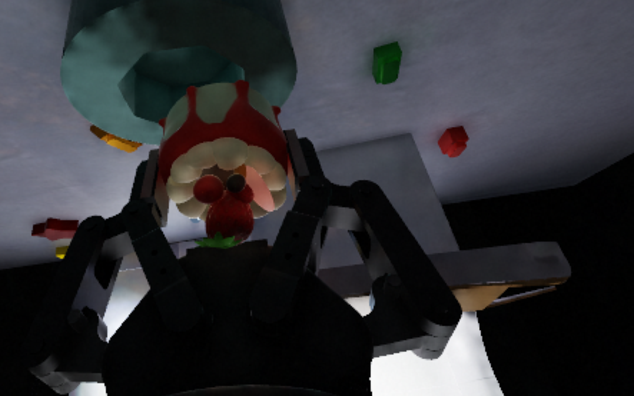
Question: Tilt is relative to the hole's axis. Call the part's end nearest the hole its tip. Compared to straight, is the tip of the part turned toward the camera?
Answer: No

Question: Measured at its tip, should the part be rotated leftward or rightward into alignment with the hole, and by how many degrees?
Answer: Leftward, 2°

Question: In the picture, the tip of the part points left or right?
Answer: right

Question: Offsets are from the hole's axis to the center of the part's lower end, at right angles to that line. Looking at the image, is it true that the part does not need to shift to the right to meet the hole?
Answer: Yes

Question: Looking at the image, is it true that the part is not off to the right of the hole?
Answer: No

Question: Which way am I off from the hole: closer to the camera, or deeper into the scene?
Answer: Deeper into the scene.

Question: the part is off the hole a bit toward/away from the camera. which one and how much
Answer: away, 13.0 mm
